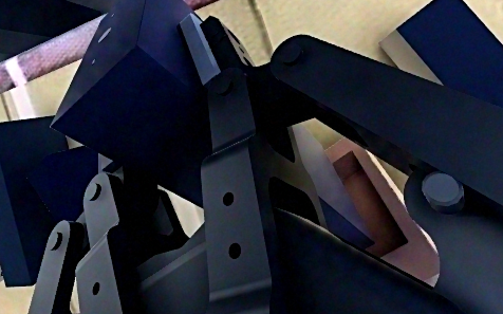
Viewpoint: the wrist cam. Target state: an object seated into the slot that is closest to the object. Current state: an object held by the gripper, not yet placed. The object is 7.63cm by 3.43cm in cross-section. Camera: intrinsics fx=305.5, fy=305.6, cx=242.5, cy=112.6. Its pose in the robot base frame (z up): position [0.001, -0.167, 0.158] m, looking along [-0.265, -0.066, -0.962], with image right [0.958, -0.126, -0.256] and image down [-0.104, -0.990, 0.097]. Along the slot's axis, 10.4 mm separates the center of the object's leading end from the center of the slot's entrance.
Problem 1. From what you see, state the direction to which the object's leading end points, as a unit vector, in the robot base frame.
[0.38, -0.66, -0.65]
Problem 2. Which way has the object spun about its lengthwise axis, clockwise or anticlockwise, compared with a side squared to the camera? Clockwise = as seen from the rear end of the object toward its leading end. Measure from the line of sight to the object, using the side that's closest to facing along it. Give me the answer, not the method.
Clockwise
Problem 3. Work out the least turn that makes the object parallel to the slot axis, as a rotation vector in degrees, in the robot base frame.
[-12, -9, 1]
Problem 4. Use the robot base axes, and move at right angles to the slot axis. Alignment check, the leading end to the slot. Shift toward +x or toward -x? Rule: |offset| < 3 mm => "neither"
+x
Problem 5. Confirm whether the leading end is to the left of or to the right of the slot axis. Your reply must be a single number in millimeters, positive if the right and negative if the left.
-9.9
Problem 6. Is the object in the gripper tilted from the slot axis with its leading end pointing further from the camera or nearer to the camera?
Further
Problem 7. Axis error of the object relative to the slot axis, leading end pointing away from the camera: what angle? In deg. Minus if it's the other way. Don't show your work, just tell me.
15
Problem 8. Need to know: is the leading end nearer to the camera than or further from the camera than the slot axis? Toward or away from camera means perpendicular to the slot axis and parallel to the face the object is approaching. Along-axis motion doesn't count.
Further
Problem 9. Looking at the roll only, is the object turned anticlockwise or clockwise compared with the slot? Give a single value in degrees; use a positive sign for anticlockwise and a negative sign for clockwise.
-1
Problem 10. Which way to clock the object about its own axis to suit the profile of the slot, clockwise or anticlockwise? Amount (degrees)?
1° anticlockwise
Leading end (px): (320, 199)
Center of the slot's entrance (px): (347, 204)
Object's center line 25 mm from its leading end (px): (300, 183)
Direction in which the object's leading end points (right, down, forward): [0.61, 0.55, 0.57]
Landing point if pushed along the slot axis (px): (330, 208)
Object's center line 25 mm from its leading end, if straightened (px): (296, 176)
